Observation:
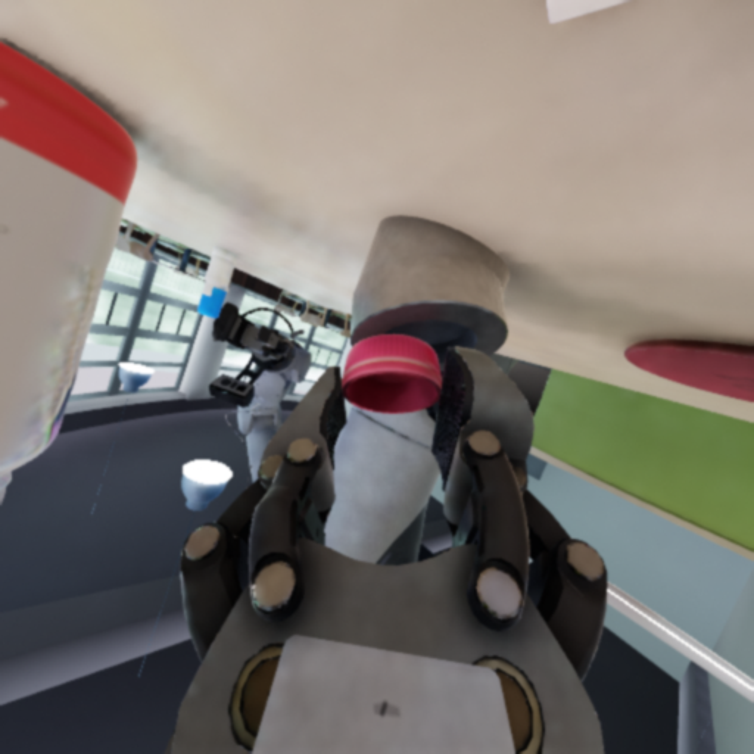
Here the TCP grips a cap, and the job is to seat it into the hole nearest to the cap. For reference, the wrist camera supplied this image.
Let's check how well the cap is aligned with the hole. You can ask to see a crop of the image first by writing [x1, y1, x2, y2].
[220, 250, 520, 550]
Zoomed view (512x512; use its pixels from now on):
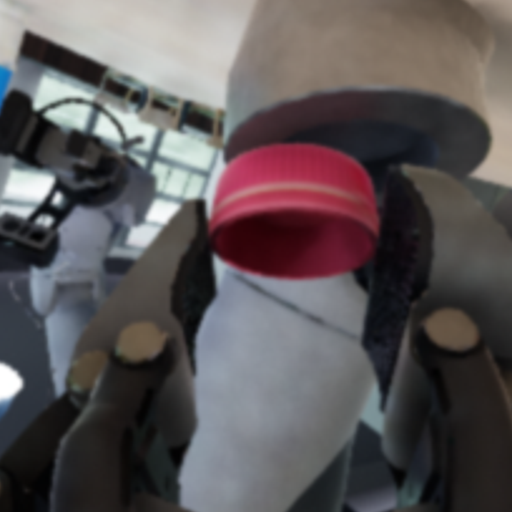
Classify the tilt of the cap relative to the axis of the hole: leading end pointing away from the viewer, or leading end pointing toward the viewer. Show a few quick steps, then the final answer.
Leading end at (294, 186)
10 mm back along its center line: (293, 220)
If it were straight, that would be at (294, 222)
The difference has a component of 2.0 px toward the viewer
At about 1.4 px/mm, that's 2.0 / 1.4 = 1.4 mm
Its rear end leans asin(1.4 / 10) = 8° that way, so its leading end points away from the viewer
So: Away
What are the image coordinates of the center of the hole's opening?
(352, 163)
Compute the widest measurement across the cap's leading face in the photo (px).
153 px
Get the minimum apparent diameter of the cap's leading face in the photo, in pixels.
82 px
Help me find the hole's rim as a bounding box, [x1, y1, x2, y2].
[270, 119, 438, 195]
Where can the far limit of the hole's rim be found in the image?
(349, 195)
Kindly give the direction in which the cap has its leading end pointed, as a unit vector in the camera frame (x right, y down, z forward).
[0.04, -0.88, 0.48]
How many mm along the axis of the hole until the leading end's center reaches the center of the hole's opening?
4.8 mm
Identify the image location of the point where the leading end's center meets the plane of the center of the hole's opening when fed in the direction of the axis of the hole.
(294, 169)
